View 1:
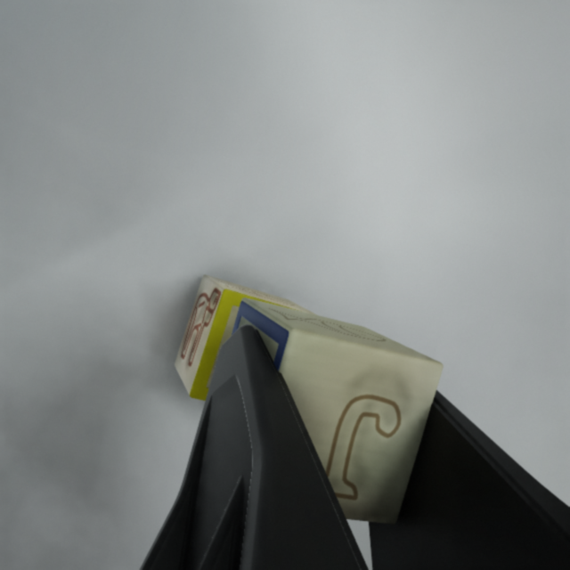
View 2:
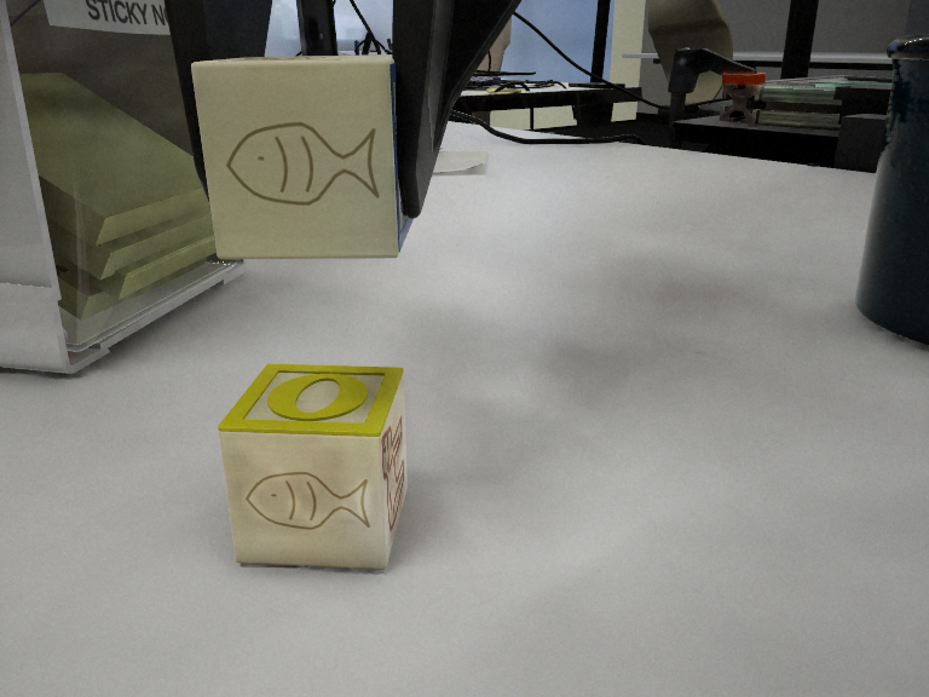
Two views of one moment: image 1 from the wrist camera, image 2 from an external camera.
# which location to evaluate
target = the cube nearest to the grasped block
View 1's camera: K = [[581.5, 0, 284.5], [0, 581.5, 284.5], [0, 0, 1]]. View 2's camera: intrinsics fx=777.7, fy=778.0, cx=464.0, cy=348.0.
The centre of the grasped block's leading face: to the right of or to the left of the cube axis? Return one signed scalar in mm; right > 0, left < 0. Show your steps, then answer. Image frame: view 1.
Leading end at (287, 379), cube at (259, 356)
Gap along the axis ≈ 31.6 mm
Pushed straight on, it lands at (248, 342)
Its miss has a component of 11.3 px left
Scale that way ≈ 3.73 px/mm
Offset = 11.3 / 3.73 = 3.0 mm
So: -3.0
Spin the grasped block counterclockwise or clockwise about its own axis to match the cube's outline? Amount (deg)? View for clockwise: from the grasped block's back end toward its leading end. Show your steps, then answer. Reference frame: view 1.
Across its leading end, its midline runs from (268, 445) to (306, 312)
Matched to the cube, that would run from (265, 444) to (308, 312)
So it's rolled about 2° counterclockwise
So: clockwise, 2 degrees
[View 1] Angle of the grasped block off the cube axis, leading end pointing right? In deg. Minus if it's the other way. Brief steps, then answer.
Leading end at (287, 379)
20 mm back along its center line: (325, 413)
If it were straight, that would be at (323, 413)
The difference has a component of 1.7 px right
At about 5.33 px/mm, that's 1.7 / 5.33 = 0.3 mm
Its back end leans asin(0.3 / 20) = 1° that way, so its leading end points left
So: -1
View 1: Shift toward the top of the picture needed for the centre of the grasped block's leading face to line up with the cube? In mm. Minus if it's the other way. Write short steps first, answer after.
Leading end at (287, 379), cube at (259, 356)
Gap along the axis ≈ 31.6 mm
Pushed straight on, it lands at (248, 342)
Its miss has a component of 15.4 px toward the top of the picture
Scale that way ≈ 3.74 px/mm
Offset = 15.4 / 3.74 = 4.1 mm
So: -4.1
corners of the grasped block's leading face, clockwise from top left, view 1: (240, 296), (366, 326), (328, 454), (201, 435)
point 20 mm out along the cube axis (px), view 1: (283, 380)
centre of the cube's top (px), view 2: (318, 394)
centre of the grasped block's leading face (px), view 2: (325, 237)
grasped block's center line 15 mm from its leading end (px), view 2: (317, 149)
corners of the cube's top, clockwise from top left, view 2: (266, 362), (404, 366), (380, 432), (215, 427)
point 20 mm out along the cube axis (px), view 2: (310, 295)
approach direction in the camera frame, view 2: [0.00, 0.93, 0.37]
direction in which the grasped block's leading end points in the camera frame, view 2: [0.02, 0.93, 0.37]
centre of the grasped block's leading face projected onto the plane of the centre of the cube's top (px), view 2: (336, 401)
